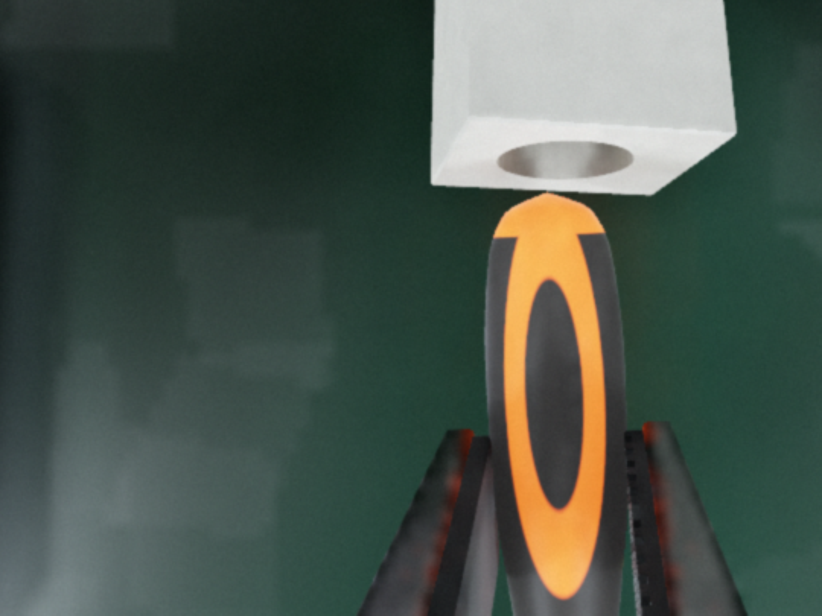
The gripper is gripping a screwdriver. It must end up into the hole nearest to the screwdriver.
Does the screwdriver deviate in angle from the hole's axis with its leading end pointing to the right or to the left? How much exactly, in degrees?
1° left
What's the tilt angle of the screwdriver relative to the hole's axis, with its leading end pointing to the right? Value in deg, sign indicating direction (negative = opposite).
-1
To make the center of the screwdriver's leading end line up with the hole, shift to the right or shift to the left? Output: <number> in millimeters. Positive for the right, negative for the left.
3.2
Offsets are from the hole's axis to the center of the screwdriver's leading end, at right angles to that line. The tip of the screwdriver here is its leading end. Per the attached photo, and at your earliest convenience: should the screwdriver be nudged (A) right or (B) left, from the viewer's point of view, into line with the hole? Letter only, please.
A
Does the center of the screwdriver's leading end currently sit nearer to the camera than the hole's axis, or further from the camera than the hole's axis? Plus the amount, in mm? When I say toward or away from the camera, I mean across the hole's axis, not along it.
2.8 mm nearer
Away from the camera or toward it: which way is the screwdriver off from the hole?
toward
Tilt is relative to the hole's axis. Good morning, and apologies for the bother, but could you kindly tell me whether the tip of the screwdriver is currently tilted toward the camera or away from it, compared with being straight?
Toward
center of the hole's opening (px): (565, 161)
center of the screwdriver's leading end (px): (547, 192)
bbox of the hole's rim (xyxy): [496, 140, 633, 179]
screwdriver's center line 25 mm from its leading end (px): (554, 349)
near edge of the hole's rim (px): (565, 140)
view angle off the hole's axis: 74°
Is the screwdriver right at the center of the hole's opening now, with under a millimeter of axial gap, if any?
no
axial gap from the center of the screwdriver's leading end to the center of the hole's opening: 6.1 mm
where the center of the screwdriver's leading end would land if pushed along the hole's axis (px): (546, 157)
